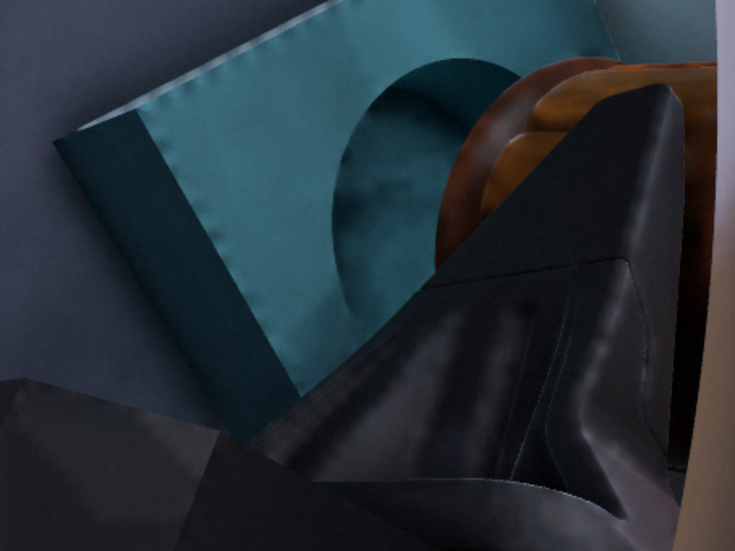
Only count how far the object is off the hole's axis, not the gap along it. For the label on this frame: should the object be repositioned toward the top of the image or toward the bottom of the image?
Top
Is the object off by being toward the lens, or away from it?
Toward the lens, 1.7 mm.
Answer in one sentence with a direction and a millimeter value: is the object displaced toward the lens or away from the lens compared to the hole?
It is displaced 1.7 mm toward the lens.
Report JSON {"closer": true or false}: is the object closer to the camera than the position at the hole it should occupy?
{"closer": true}
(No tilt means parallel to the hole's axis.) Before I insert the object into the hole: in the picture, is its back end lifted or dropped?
Dropped
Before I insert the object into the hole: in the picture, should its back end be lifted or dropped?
Lifted
